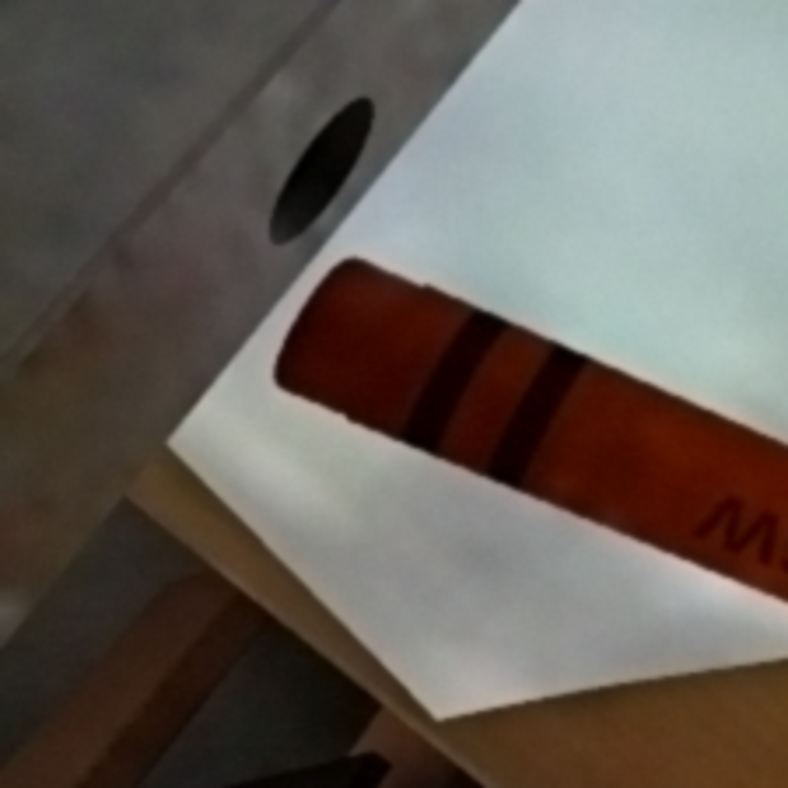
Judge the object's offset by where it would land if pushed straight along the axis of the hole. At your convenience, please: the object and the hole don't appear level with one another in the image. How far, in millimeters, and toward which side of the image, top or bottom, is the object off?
Toward the bottom, 7.3 mm
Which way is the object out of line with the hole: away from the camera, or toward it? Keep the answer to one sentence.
It is out of line toward the camera.
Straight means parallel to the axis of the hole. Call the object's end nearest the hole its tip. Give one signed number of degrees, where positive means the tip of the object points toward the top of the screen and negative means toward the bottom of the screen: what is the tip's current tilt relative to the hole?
-2
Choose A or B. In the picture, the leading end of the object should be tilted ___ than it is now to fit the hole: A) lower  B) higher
B
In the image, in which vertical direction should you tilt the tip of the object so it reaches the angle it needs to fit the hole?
Up
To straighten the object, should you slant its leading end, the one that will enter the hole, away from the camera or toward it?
away
